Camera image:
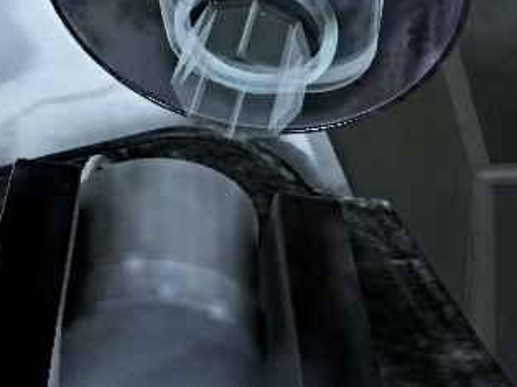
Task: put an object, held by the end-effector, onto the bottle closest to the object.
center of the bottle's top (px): (234, 96)
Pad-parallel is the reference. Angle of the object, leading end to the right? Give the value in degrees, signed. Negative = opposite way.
0
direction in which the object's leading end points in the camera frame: [0.05, -0.65, 0.76]
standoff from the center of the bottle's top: 23.1 mm
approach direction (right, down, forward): [0.29, -0.69, 0.66]
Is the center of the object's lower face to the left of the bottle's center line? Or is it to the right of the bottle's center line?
left
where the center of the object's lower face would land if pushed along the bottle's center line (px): (205, 87)
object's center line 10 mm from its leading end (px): (157, 294)
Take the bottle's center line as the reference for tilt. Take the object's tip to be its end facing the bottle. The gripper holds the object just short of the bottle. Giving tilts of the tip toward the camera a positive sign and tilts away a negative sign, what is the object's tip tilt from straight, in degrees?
-8°
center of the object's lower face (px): (160, 223)
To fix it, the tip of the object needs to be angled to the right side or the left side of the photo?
It needs to be angled to the right side.
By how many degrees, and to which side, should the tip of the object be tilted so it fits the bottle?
13° to the right
